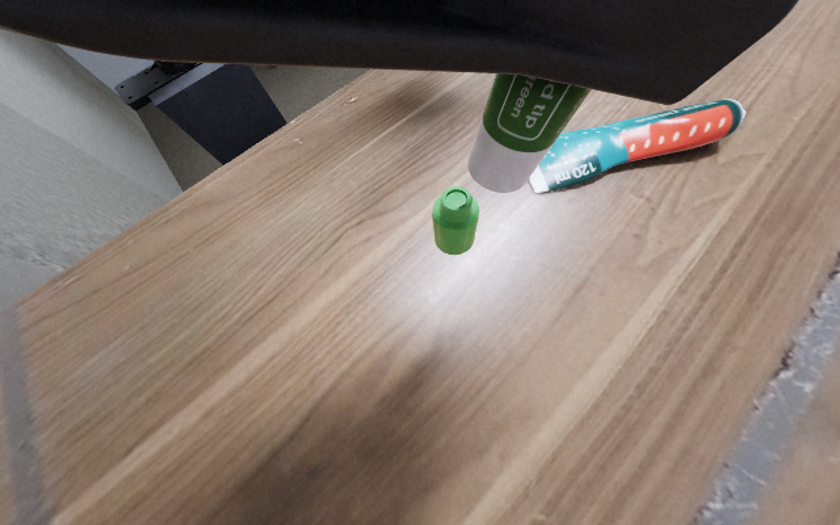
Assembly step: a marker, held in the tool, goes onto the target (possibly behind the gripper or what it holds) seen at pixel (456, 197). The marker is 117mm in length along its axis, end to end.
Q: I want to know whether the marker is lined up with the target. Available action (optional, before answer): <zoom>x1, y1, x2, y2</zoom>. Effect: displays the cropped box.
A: <zoom>410, 60, 610, 260</zoom>
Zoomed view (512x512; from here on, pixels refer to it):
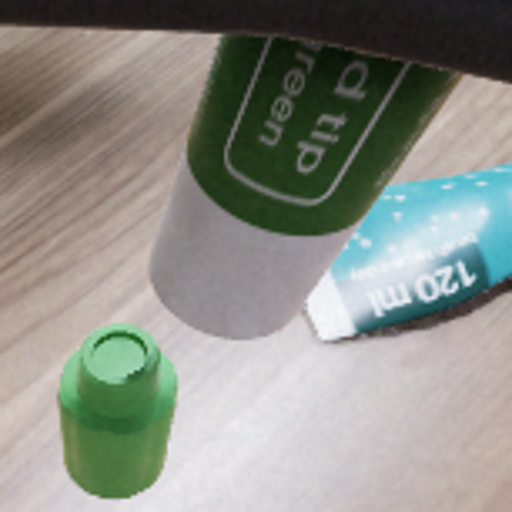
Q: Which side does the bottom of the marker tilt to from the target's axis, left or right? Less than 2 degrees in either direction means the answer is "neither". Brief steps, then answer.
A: Bottom at (224, 278)
10 mm back along its center line: (263, 200)
If it were straight, that would be at (244, 200)
The difference has a component of 18.8 px right
At about 11.02 px/mm, that's 18.8 / 11.02 = 1.7 mm
Its top leans asin(1.7 / 10) = 10° that way, so its bottom points left
Answer: Left
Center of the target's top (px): (119, 353)
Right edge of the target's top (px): (161, 357)
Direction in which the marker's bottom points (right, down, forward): [-0.07, 0.38, 0.92]
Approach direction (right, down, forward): [0.10, 0.38, 0.92]
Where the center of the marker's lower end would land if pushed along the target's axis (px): (205, 350)
